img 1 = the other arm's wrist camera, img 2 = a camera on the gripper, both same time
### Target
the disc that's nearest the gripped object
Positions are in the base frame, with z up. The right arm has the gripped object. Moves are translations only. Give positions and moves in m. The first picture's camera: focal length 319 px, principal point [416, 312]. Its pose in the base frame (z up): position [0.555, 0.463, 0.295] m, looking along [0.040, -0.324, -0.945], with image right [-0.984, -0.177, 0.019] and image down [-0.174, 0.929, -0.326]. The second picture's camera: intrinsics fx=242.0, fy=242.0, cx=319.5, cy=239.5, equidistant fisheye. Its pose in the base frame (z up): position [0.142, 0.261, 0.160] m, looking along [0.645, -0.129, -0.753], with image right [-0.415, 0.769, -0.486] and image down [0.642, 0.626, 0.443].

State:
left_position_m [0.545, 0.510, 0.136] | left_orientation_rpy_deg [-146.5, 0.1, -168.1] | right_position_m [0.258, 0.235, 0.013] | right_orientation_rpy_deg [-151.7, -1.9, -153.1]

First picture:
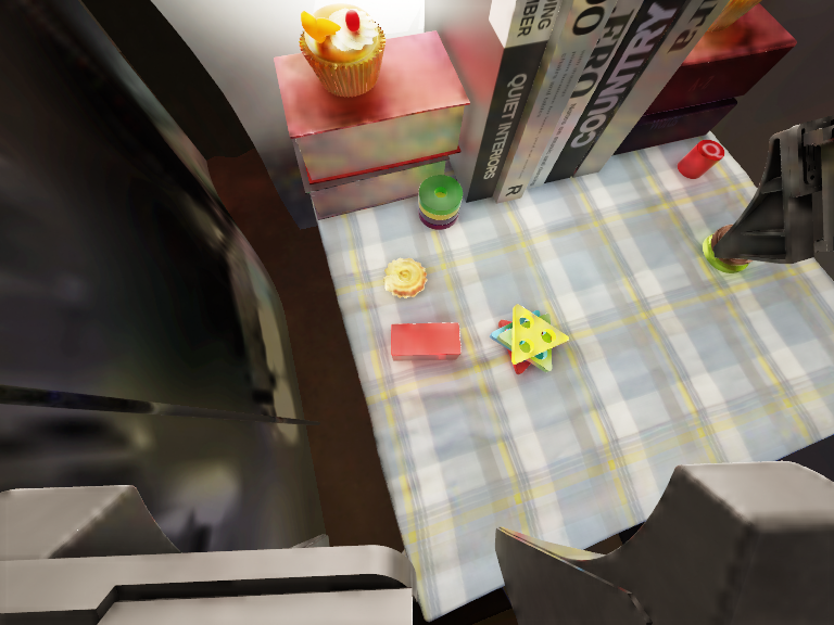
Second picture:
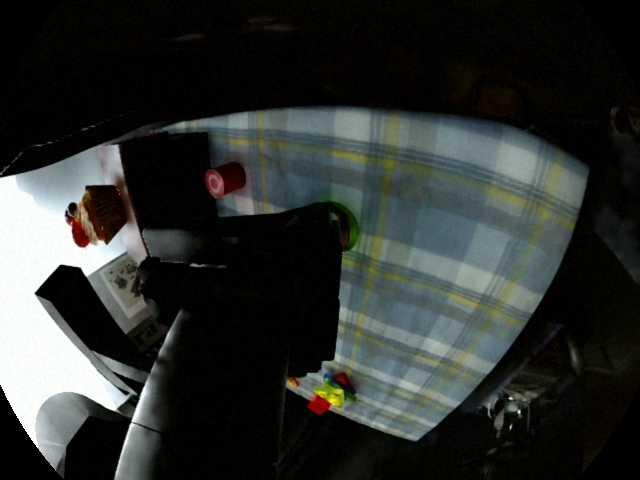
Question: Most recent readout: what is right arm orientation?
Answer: [-151.7, -1.9, -153.1]
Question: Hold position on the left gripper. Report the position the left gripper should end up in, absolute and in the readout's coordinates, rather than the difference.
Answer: [0.545, 0.510, 0.136]
